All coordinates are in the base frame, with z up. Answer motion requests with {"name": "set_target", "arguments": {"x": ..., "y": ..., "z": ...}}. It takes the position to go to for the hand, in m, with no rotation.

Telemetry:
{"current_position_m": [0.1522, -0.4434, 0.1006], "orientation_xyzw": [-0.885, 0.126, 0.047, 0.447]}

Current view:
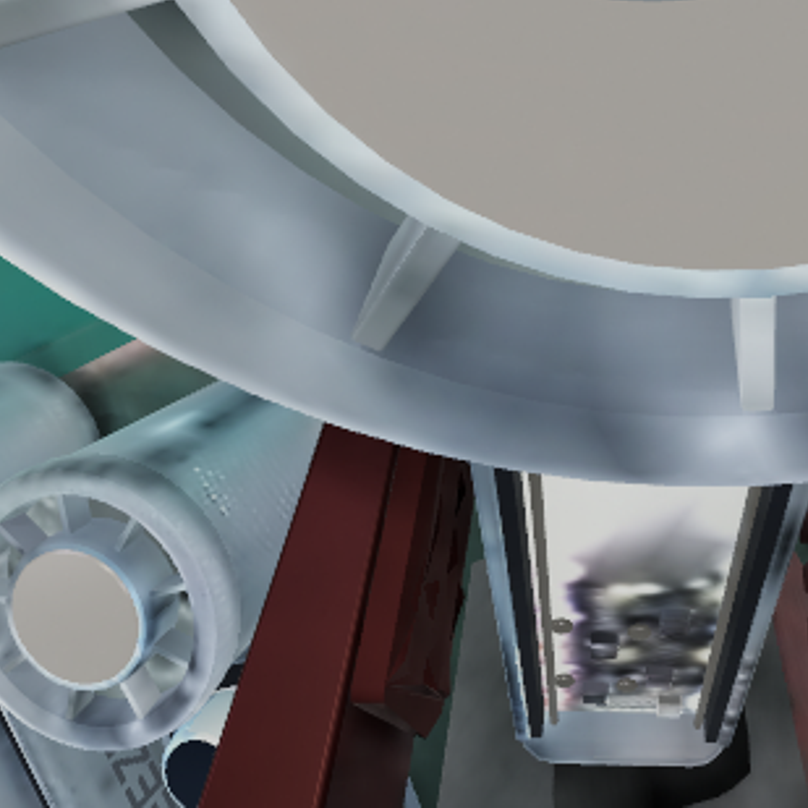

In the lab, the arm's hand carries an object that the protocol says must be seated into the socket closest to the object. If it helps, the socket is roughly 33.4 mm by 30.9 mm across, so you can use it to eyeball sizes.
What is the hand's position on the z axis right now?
0.1006

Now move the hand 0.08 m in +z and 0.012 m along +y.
{"name": "set_target", "arguments": {"x": 0.1522, "y": -0.4314, "z": 0.1806}}
